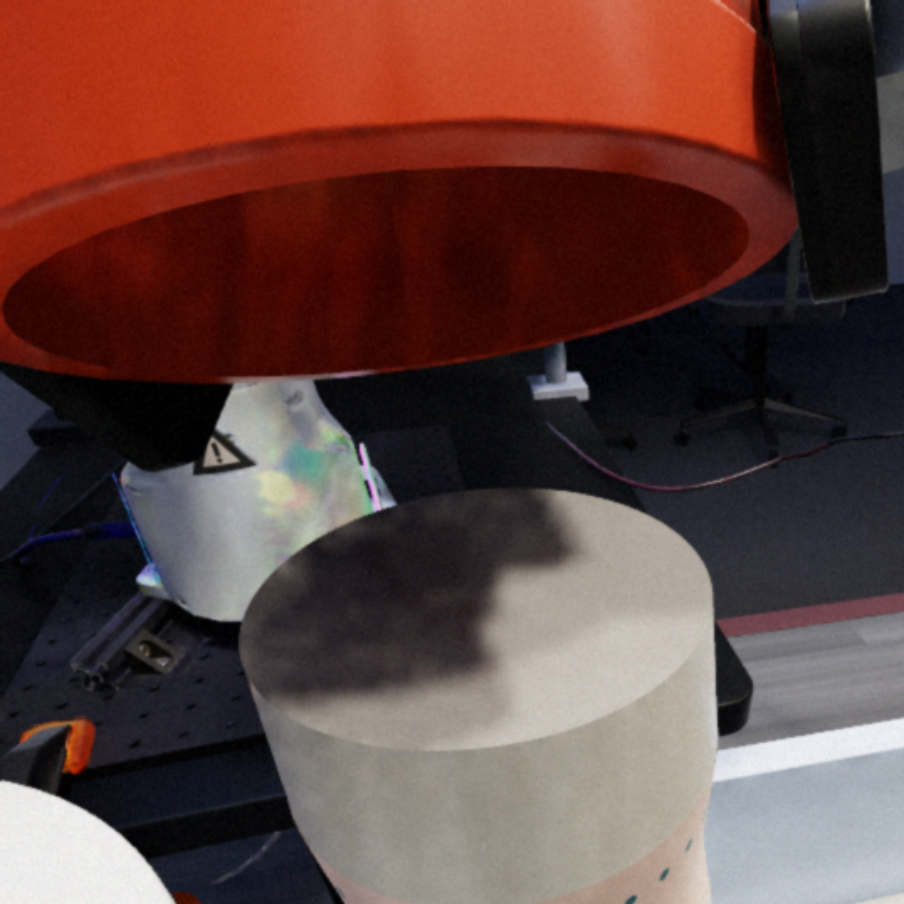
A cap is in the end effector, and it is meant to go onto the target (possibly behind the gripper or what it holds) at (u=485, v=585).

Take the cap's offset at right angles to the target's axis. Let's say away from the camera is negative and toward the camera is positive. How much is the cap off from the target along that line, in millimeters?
+4 mm
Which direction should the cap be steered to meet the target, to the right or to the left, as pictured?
It should be steered to the right.
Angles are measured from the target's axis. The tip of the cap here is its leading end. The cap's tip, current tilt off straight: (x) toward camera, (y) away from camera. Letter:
x
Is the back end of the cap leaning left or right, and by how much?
Left, 3°
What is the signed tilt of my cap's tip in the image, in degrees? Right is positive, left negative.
3°
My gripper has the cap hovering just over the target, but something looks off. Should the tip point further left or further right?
Further left.
